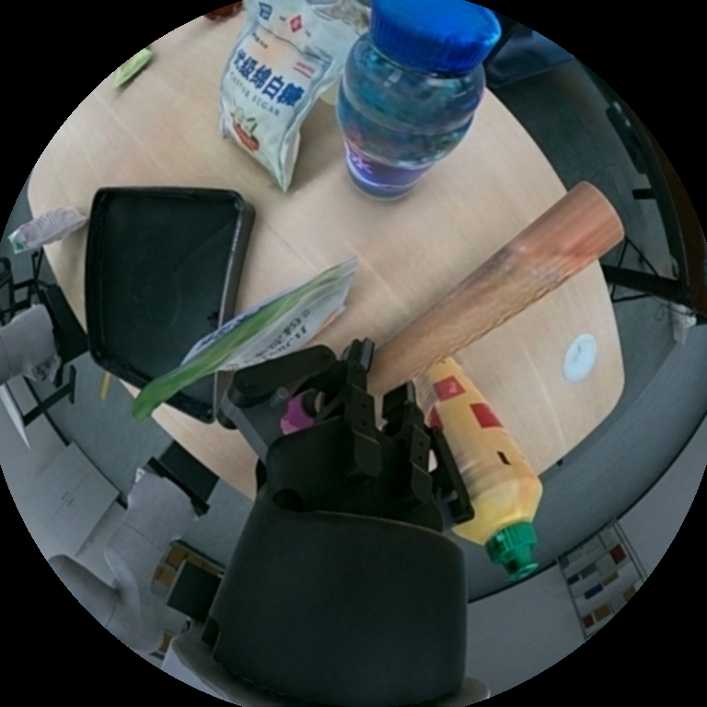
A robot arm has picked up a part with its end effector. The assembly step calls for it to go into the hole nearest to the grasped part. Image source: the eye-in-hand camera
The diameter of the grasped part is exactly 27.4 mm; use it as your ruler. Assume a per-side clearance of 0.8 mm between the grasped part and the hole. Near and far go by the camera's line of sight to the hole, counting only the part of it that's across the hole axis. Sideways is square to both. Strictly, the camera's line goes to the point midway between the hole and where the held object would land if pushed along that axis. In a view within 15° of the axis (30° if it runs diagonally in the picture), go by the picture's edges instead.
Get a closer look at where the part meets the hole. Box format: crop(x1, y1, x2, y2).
crop(290, 330, 420, 460)
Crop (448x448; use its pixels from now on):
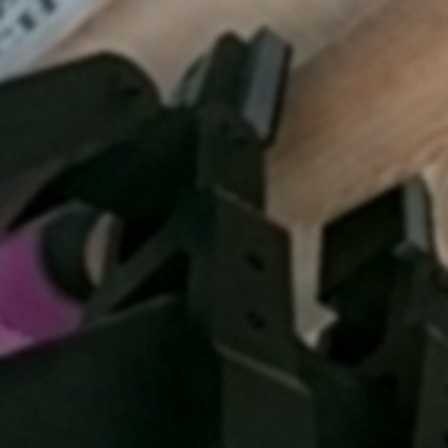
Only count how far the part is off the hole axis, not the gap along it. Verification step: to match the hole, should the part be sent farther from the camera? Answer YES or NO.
NO
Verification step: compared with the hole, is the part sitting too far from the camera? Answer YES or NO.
YES
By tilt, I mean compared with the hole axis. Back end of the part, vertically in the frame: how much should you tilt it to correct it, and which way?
2°, down
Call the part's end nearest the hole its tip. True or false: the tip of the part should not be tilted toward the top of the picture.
False
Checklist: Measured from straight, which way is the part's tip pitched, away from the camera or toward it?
The tip is pitched 4° toward the camera.
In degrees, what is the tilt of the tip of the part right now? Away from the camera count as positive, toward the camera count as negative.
-4°
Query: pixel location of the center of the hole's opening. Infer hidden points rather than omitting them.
(92, 252)
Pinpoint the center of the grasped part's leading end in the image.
(133, 261)
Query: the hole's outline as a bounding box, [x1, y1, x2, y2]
[40, 201, 142, 306]
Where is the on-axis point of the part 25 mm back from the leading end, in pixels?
(180, 231)
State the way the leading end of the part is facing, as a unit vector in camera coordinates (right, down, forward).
[-0.51, 0.44, 0.74]
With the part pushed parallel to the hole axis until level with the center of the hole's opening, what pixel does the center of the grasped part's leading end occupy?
(115, 271)
